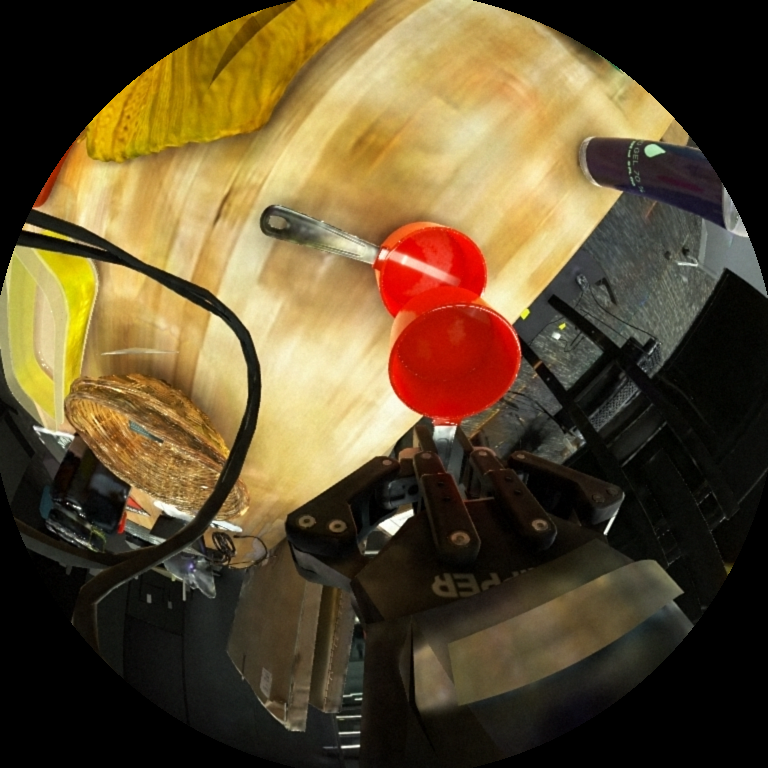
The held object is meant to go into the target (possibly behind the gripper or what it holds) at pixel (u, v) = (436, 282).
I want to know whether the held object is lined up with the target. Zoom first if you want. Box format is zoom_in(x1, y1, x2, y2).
zoom_in(320, 170, 550, 400)
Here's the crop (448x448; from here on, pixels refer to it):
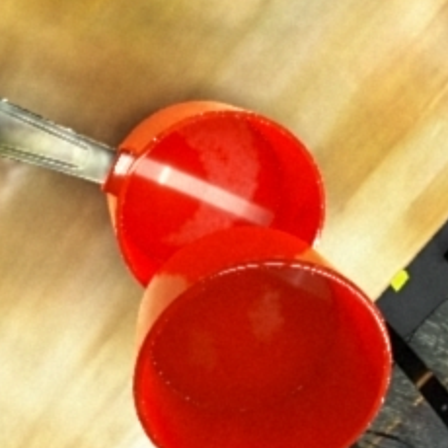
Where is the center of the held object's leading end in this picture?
(243, 326)
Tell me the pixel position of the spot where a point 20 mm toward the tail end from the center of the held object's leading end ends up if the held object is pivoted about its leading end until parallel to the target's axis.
(267, 367)
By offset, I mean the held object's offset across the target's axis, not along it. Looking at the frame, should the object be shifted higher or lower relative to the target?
Higher
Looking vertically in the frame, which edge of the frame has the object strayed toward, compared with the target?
The bottom edge
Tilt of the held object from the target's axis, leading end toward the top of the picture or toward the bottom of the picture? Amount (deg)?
5.0° down
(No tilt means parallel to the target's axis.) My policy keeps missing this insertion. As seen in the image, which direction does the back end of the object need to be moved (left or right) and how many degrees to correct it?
Right, 7.6 degrees
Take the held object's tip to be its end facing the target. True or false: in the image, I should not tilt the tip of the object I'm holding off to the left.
False
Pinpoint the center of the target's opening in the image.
(226, 219)
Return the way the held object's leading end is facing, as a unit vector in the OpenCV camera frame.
[0.00, -0.58, 0.82]
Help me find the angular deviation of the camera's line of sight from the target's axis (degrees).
25.9
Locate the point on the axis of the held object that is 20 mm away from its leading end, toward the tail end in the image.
(258, 361)
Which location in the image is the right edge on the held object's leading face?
(340, 329)
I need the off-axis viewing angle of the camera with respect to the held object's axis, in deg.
28.2
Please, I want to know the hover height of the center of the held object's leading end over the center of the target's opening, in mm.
38
